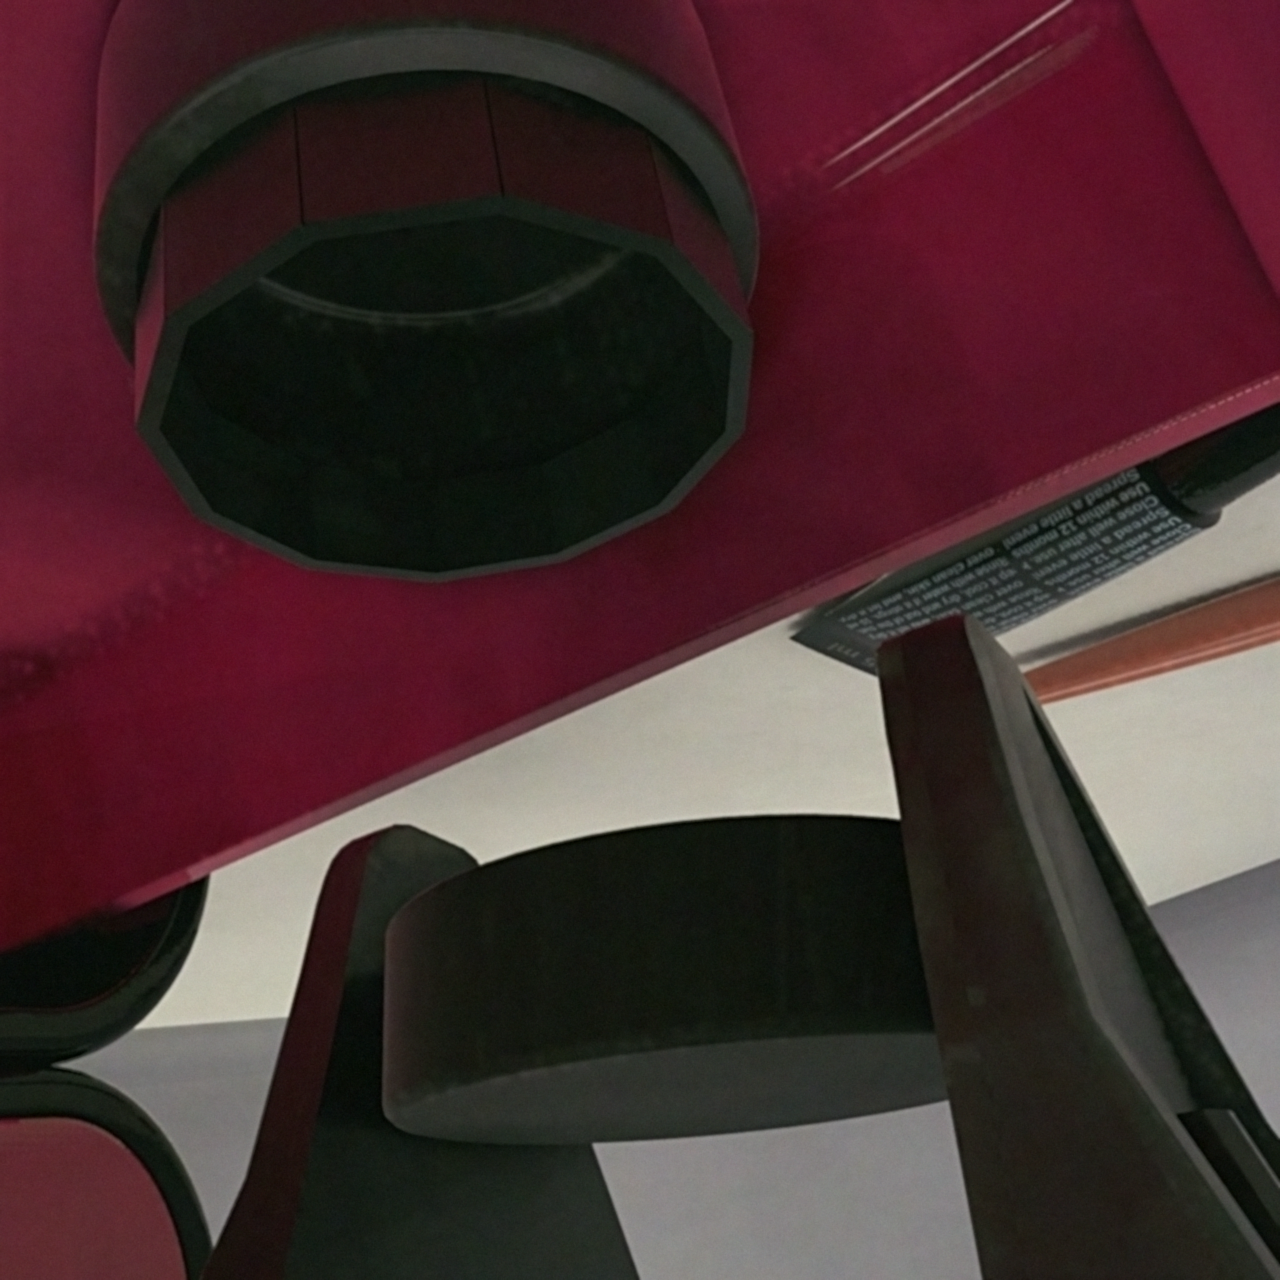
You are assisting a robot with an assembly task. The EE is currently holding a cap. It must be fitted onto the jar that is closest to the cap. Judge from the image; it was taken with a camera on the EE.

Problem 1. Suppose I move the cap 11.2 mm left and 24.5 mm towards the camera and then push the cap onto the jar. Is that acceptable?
No. Swing the cap's rear end 5° right and 3° away from the camera, pivoting on its leading end. Then make that move, and push it straight on.
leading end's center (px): (702, 919)
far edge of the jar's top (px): (501, 575)
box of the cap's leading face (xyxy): [386, 806, 1016, 991]
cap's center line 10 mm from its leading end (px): (716, 1054)
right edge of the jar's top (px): (757, 382)
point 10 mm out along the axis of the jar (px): (478, 554)
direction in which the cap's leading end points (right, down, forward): [-0.08, -0.87, 0.48]
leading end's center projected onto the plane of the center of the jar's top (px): (634, 574)
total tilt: 6°
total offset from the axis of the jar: 26.9 mm
